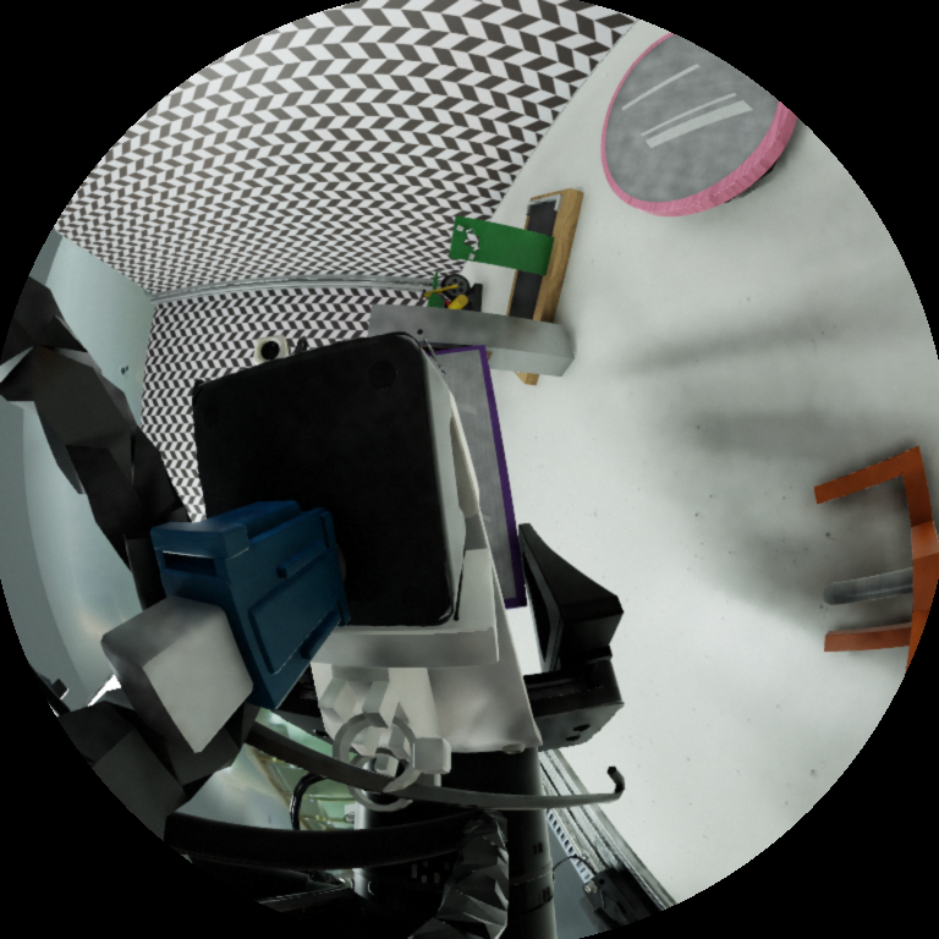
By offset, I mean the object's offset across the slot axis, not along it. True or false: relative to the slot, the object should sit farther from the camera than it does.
True
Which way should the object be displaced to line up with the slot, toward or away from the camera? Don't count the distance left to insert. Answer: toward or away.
away
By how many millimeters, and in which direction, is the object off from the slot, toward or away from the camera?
2.2 mm toward the camera
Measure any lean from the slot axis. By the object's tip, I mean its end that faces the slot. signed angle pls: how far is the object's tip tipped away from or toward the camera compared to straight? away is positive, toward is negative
+5.7°
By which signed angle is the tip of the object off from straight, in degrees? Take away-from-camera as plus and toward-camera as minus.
+5.7°
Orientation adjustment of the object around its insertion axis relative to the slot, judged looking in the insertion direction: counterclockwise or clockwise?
clockwise
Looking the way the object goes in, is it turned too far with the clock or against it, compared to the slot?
Against it
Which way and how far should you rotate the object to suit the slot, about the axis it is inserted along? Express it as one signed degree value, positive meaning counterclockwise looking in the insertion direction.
-17.7°
